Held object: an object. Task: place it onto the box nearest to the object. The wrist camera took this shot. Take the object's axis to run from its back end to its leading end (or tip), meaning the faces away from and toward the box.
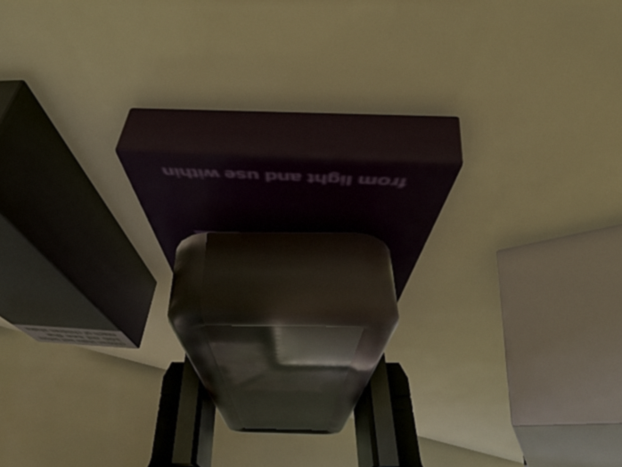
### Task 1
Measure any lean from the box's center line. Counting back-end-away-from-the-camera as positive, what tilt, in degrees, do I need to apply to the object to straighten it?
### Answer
2 degrees
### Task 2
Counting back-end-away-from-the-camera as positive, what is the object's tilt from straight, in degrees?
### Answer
-2 degrees
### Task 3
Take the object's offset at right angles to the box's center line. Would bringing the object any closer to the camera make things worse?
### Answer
Yes
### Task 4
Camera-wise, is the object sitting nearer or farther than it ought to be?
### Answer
nearer
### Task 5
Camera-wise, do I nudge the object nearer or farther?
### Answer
farther
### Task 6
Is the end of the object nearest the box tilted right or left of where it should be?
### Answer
left
